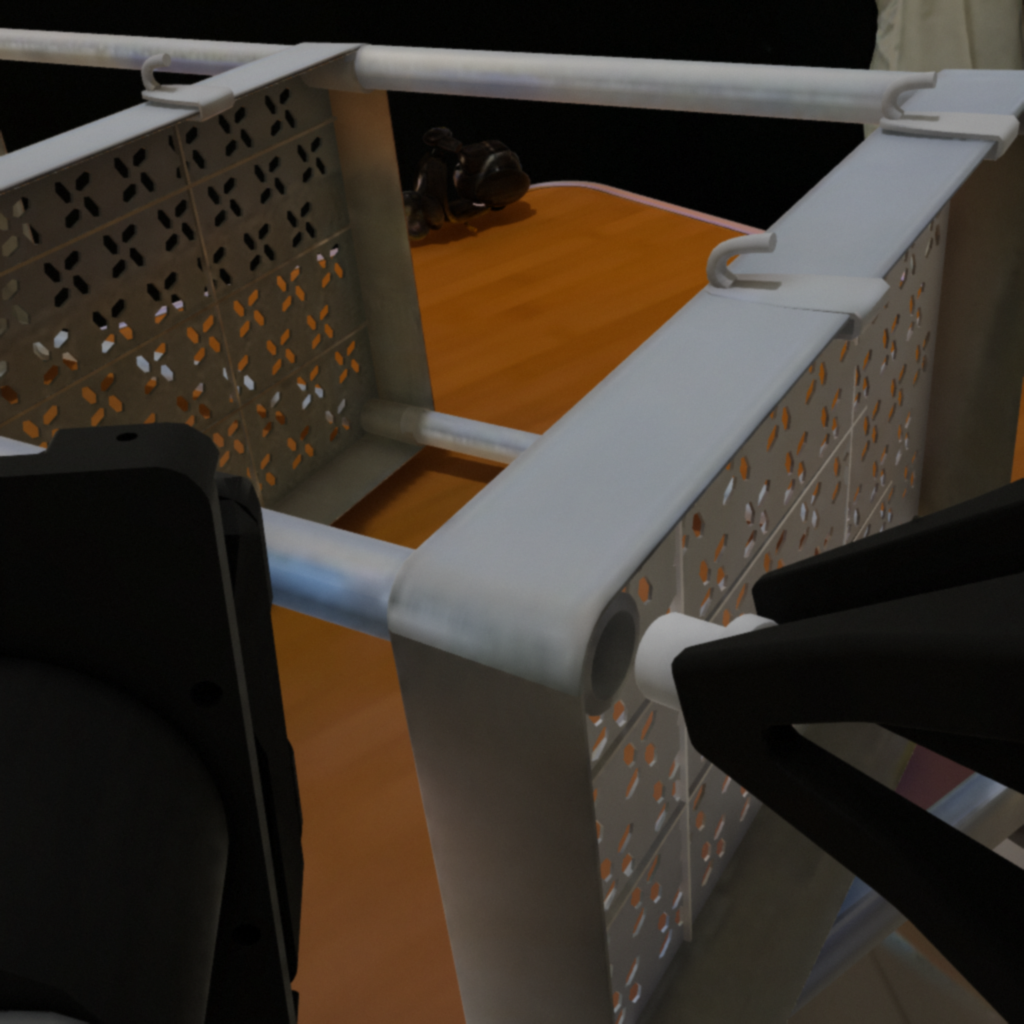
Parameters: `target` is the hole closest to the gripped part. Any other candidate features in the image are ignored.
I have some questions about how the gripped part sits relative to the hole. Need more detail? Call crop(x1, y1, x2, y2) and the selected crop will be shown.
crop(580, 540, 790, 750)
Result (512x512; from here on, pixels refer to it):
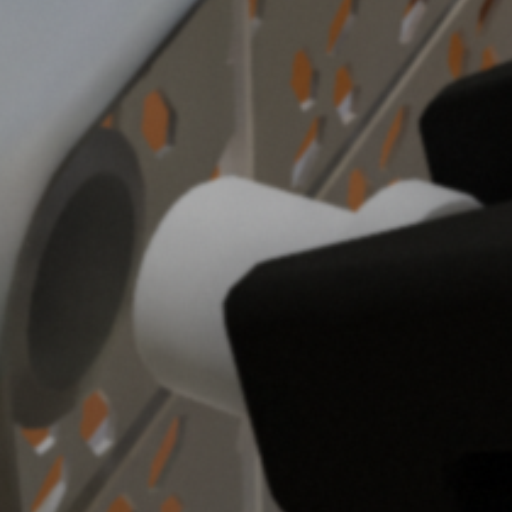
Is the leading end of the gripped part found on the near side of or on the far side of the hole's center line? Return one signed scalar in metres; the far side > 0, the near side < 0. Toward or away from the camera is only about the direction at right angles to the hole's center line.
-0.0021
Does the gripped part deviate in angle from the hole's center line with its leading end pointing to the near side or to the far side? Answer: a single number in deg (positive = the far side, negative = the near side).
11
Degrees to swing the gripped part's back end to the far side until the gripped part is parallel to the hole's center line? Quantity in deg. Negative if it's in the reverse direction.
11
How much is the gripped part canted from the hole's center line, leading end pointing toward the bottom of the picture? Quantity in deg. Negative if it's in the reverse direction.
-2
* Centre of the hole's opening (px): (80,281)
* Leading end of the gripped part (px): (193,279)
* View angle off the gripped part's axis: 59 deg
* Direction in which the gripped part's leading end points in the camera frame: [-0.75, -0.21, 0.63]
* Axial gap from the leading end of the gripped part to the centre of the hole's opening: 0.0076 m
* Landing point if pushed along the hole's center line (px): (77,244)
